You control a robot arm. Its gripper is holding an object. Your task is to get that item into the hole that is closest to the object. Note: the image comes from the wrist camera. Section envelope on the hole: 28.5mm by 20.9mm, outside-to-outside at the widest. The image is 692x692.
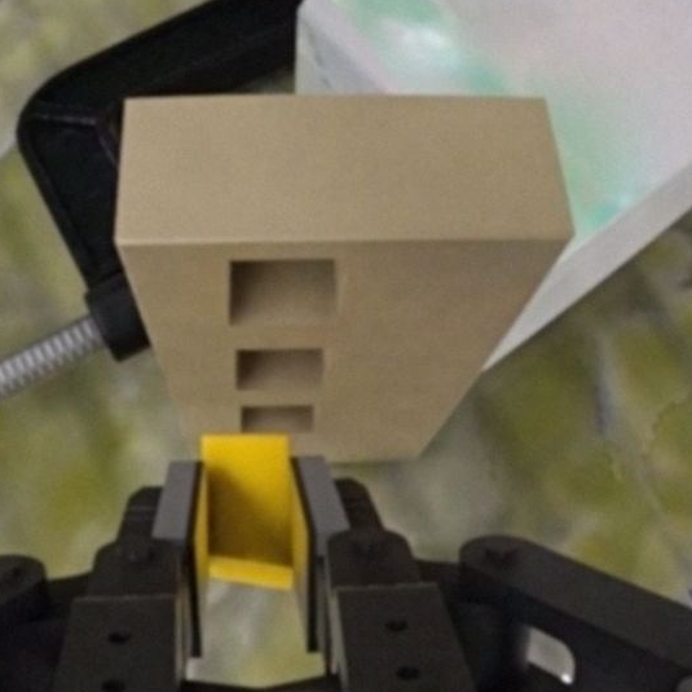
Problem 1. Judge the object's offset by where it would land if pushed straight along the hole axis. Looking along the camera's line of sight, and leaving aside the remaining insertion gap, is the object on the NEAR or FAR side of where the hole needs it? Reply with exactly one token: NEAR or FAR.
NEAR
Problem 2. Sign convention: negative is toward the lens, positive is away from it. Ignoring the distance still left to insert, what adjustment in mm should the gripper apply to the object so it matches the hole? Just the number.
5.6
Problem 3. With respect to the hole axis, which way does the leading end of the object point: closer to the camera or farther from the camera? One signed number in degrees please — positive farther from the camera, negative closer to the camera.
+5
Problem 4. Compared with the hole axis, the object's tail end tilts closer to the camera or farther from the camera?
Closer
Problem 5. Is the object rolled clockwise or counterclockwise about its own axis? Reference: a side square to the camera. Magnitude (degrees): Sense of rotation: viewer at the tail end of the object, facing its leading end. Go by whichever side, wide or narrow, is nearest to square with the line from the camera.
1° counterclockwise
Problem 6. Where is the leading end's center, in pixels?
[246, 454]
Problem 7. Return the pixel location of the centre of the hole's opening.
[281, 371]
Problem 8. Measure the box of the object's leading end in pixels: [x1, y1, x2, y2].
[201, 433, 288, 472]
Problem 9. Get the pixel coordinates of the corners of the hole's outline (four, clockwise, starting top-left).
[231, 349], [332, 347], [323, 389], [236, 390]
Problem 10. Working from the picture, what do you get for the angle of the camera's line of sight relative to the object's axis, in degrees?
71
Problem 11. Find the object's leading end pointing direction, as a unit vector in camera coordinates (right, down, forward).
[0.02, -0.87, 0.49]
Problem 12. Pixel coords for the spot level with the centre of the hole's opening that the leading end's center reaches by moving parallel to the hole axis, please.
[246, 363]
